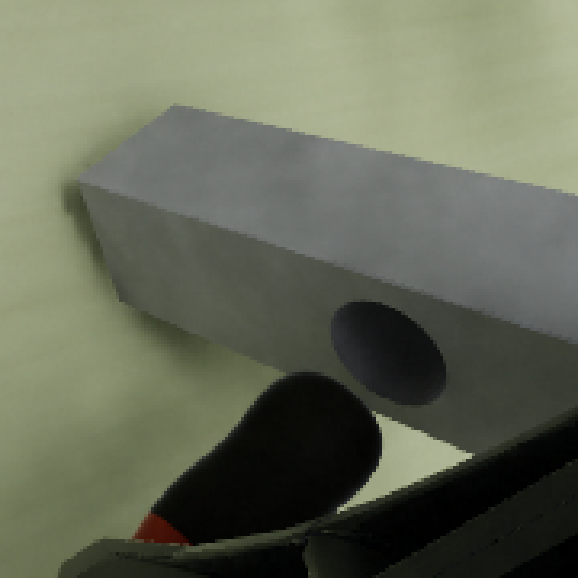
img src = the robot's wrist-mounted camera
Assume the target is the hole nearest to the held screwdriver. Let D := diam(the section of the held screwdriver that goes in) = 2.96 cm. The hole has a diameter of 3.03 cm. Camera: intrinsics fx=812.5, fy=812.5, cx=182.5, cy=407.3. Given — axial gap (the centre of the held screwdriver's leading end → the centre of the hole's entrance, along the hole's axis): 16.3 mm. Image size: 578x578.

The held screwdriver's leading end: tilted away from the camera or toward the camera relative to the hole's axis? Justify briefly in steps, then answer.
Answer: If it were straight, the held screwdriver would be seen about 57° from end-on
It's seen about 69° from end-on
Its rear end leans 69 - 57 = 12° away from the camera, so its leading end points toward the camera
Final answer: toward

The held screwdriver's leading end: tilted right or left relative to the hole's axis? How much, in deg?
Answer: right, 2°

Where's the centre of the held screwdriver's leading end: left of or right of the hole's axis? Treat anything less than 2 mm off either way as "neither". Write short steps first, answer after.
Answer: Leading end at (346, 401), hole at (386, 355)
Gap along the axis ≈ 16.3 mm
Pushed straight in, it lands at (386, 356)
Its miss has a component of 1.3 px right
Scale that way ≈ 4.43 px/mm
Offset = 1.3 / 4.43 = 0.3 mm
Final answer: neither

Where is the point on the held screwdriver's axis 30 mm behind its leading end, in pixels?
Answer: (255, 499)
